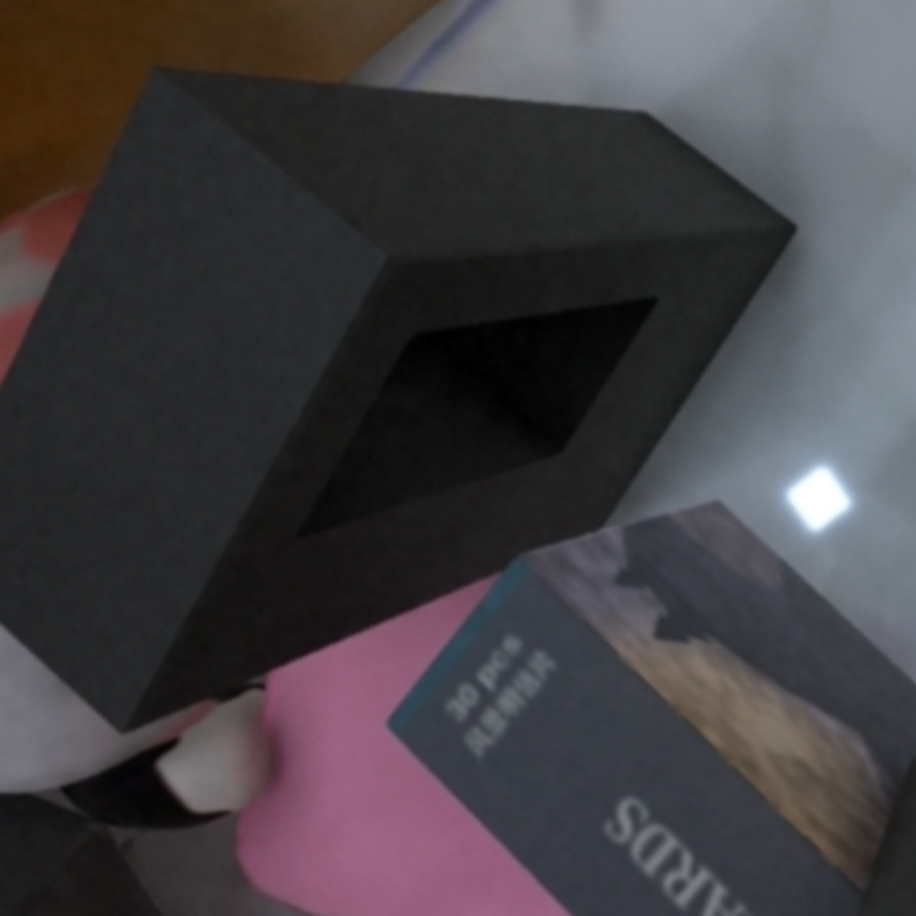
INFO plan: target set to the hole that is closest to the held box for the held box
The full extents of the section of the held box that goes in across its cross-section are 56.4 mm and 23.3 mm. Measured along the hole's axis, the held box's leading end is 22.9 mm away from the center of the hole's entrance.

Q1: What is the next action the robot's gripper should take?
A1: Swing the held box's rear end 4 deg up in the image, pivoting on its leading end. Roll it 5 deg counterclockwise, as seen from its rear end. Shift the held box 11.8 mm up in the image and 5.9 mm away from the camera. Then push it straight in.
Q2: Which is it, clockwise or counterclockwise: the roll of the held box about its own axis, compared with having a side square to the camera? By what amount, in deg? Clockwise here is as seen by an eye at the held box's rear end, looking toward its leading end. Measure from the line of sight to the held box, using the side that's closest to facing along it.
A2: Counterclockwise, 23 deg
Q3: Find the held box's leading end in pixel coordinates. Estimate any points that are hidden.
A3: [569, 595]
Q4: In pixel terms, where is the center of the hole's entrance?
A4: [499, 403]
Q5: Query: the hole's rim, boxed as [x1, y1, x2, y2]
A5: [293, 295, 661, 540]
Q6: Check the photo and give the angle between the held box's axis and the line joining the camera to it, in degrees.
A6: 78 deg
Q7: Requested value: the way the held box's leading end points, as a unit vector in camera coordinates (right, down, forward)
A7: [-0.73, -0.66, 0.18]
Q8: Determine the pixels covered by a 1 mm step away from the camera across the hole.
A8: 2.8
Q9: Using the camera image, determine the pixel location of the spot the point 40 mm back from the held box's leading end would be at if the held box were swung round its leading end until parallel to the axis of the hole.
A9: [847, 827]
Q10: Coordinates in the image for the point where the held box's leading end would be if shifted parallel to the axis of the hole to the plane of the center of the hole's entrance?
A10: [419, 469]
